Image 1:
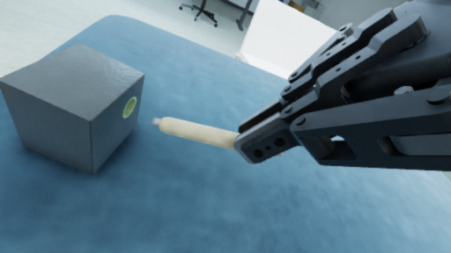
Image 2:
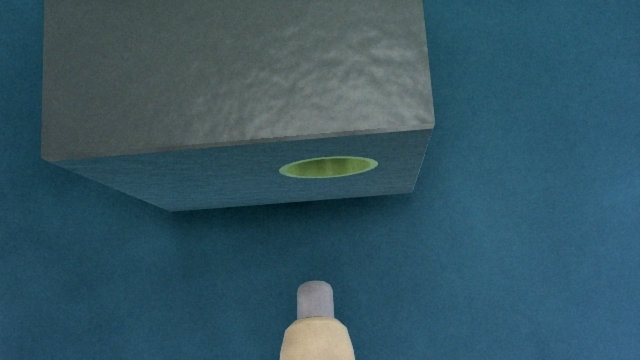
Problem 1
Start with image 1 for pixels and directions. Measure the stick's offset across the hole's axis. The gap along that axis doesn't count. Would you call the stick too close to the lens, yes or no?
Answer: Yes
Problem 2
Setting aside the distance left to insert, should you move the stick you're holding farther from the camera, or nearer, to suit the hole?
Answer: Farther
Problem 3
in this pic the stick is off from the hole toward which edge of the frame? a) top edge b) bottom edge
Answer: b
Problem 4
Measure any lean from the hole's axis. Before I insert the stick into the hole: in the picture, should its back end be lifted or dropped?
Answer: Dropped
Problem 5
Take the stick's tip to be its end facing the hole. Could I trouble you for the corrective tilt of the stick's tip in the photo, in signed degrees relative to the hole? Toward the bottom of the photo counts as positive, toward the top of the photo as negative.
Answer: -11°
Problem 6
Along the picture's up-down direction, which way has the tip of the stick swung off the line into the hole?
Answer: Downward
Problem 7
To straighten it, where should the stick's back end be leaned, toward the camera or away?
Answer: It should be leaned away from the camera.
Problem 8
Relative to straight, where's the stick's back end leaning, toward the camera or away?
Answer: It's leaning toward the camera.
